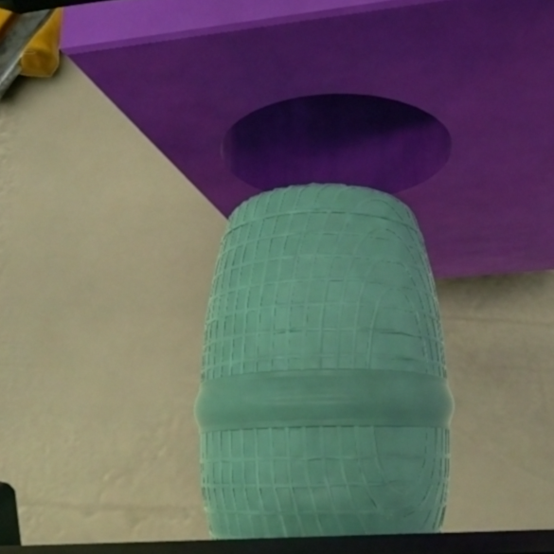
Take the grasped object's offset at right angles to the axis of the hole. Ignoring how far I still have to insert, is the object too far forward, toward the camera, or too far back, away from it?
It's too far forward.

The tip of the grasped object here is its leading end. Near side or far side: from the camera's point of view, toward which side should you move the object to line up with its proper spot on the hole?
Far side

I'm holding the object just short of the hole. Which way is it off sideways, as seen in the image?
Left.

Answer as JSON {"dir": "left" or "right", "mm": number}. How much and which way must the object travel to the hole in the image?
{"dir": "right", "mm": 3.1}
